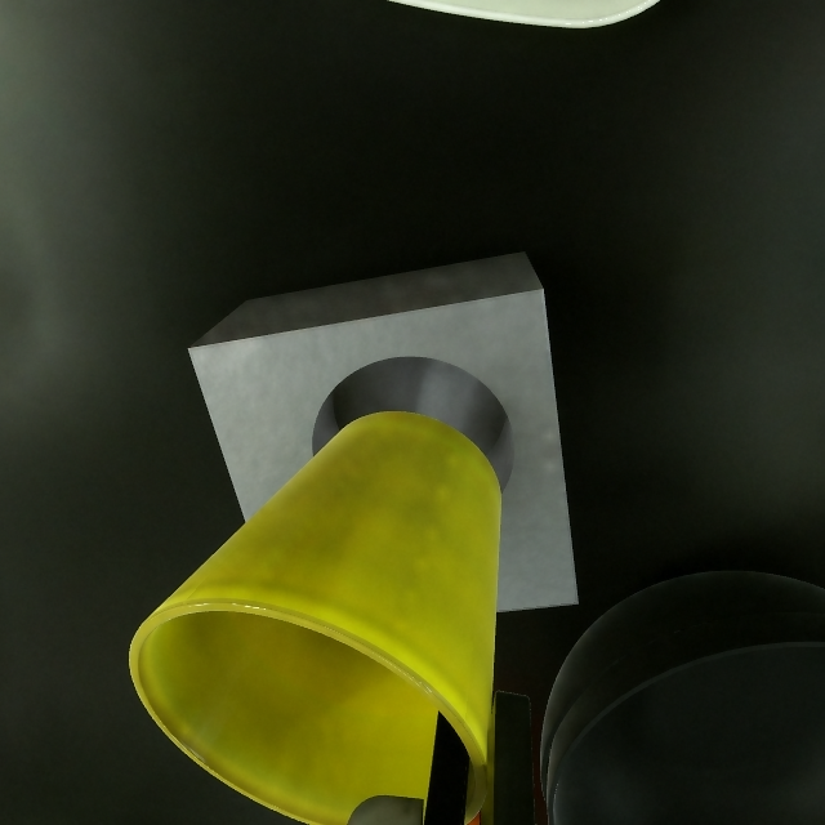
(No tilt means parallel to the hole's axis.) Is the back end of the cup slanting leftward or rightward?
It slants leftward.
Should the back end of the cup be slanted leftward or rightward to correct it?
It should be slanted rightward.
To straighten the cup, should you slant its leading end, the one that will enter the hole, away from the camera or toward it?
away
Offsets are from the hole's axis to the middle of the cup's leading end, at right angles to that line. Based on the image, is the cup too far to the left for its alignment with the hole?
No
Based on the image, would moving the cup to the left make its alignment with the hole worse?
No
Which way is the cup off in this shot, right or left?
It's off to the right.
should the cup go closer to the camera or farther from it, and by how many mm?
closer to the camera, 1.9 mm
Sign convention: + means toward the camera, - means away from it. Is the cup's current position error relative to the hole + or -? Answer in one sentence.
The error is -.
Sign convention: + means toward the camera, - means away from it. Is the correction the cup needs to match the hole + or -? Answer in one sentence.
The correction is +.
